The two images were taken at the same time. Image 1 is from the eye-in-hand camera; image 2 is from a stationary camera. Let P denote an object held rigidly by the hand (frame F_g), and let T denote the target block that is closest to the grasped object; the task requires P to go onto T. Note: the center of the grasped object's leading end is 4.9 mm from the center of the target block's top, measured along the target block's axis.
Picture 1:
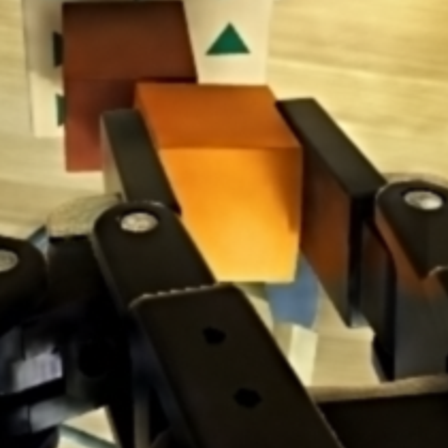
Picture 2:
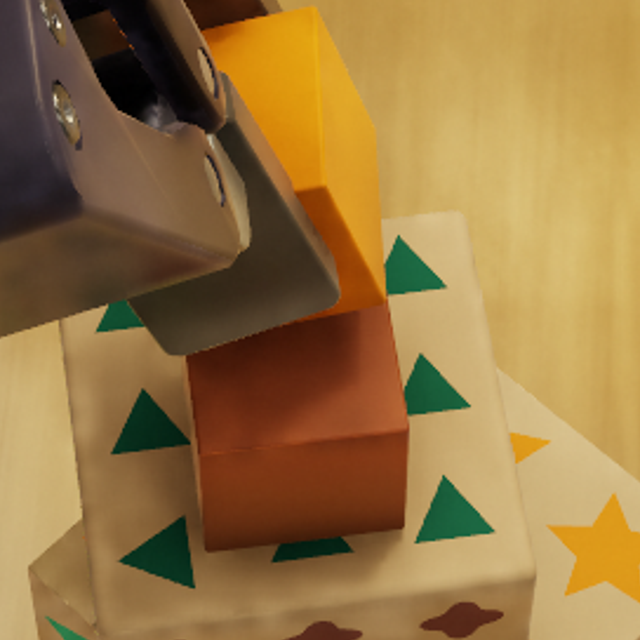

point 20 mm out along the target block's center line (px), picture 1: (137, 205)
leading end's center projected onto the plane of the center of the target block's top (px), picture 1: (193, 126)
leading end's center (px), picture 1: (196, 144)
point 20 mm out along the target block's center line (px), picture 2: (289, 258)

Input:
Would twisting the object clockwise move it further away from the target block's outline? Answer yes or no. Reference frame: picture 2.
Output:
Yes

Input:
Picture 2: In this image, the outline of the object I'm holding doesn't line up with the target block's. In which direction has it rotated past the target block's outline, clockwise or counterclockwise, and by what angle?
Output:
Clockwise, 5°.
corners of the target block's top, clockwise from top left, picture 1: (61, 79), (199, 76), (192, 171), (64, 173)
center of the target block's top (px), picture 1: (129, 126)

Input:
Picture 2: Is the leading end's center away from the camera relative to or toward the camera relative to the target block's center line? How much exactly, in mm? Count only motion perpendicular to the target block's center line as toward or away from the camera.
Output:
away, 12 mm

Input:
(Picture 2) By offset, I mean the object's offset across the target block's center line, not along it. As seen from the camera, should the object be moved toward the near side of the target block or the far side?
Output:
near
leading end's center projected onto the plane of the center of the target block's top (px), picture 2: (278, 258)
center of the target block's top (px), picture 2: (290, 347)

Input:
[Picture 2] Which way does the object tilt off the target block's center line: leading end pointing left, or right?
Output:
right
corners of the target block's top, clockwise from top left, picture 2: (173, 266), (379, 242), (411, 431), (197, 456)
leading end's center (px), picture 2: (278, 236)

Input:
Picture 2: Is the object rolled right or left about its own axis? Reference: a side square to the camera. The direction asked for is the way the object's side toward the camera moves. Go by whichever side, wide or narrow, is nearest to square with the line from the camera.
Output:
left

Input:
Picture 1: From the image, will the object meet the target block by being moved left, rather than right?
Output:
Yes

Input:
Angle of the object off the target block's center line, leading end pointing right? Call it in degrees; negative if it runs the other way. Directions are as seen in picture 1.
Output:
-6

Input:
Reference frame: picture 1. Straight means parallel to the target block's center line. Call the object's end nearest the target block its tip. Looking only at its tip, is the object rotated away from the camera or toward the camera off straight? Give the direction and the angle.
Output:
Away from the camera, 16°
